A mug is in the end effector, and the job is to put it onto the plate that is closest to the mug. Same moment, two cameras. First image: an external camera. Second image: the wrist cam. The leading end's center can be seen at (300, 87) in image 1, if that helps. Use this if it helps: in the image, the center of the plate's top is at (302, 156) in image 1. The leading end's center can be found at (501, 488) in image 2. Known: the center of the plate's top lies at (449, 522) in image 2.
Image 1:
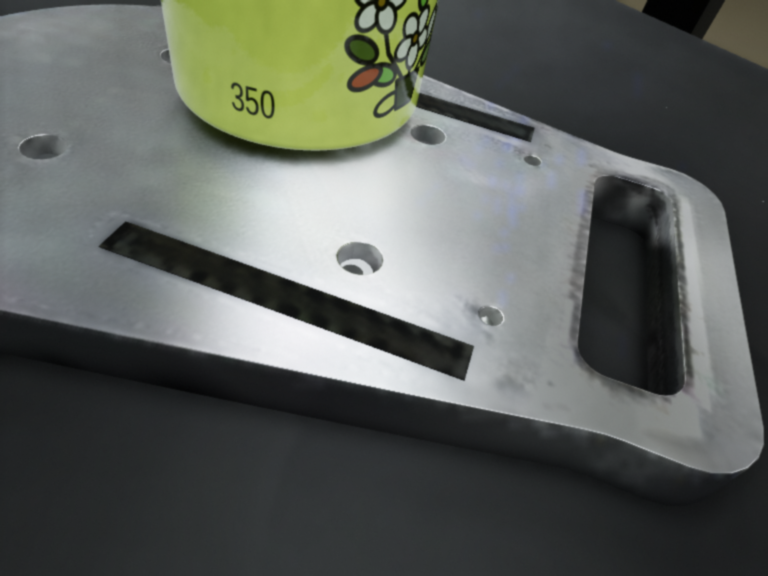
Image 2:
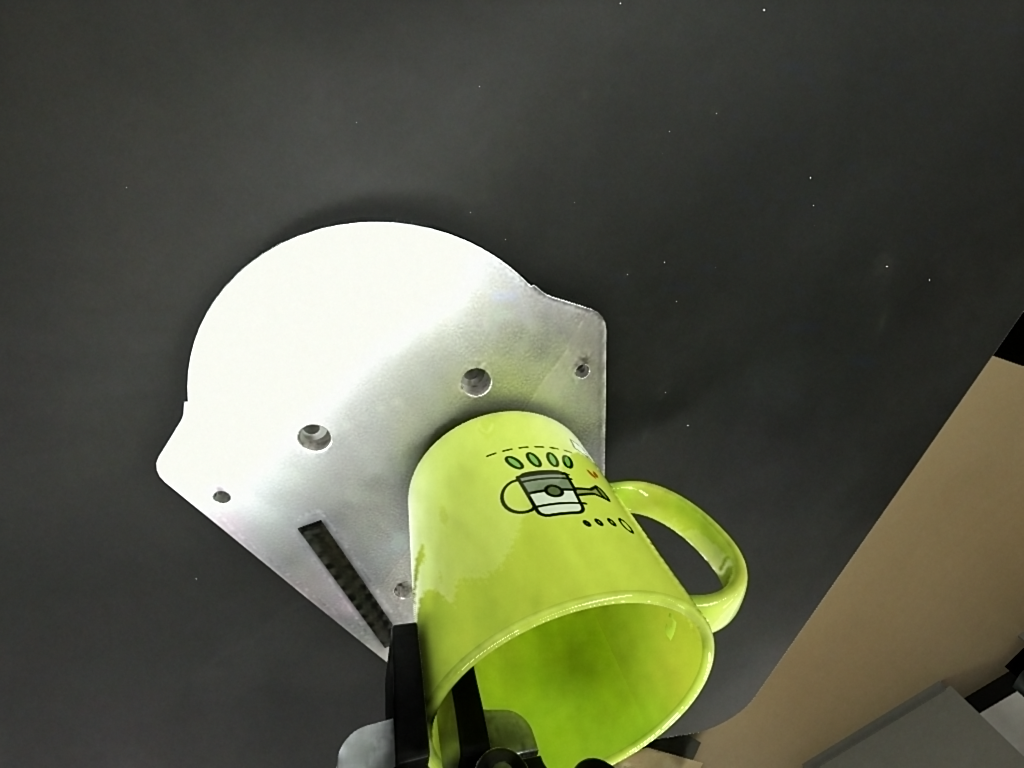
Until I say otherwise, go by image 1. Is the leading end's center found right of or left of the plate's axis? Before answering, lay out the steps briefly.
Leading end at (300, 87), plate at (302, 156)
Gap along the axis ≈ 5.8 mm
Pushed straight on, it lands at (300, 102)
Its miss has a component of 4.0 px left
Scale that way ≈ 2.95 px/mm
Offset = 4.0 / 2.95 = 1.4 mm
Final answer: Left

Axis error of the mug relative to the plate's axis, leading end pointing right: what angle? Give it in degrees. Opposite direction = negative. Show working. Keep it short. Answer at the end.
Leading end at (300, 87)
20 mm back along its center line: (302, 29)
If it were straight, that would be at (302, 30)
The difference has a component of 0.1 px right
At about 3.1 px/mm, that's 0.1 / 3.1 = 0.0 mm
Its rear end leans asin(0.0 / 20) = 0° that way
Final answer: 0

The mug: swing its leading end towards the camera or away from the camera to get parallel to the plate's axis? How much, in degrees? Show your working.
Leading end at (300, 87)
20 mm back along its center line: (302, 29)
If it were straight, that would be at (302, 30)
The difference has a component of 0.7 px away from the camera
At about 1.34 px/mm, that's 0.7 / 1.34 = 0.5 mm
Its rear end leans asin(0.5 / 20) = 1° that way, so its leading end points towards the camera
Final answer: Away, 1°

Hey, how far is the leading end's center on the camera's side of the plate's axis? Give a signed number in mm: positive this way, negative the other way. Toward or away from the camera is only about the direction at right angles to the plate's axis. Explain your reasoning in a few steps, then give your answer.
Image 1: leading end at (300, 87), plate at (302, 156)
Image 2: leading end at (501, 488), plate at (449, 522)
Let g be the gap along the axis, d the offset away from image 1's camera, and s the offset to the right in image 1
s ≈ -1.4 mm
In image 1 it looks 23.6 mm out along the axis: 0.82 g + 0.58 d = 23.6
In image 2 it looks -10.9 mm out along the axis: 0.69 g - 0.43 d + 0.58 s = -10.9
Solving: g = 5.7 mm, d = 32.6 mm
Final answer: -32.6
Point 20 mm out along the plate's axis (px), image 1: (304, 99)
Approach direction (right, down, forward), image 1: [-0.14, 0.65, 0.74]
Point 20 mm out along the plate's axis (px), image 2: (454, 554)
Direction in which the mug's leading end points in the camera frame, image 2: [-0.24, -0.43, 0.87]
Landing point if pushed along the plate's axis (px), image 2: (498, 480)
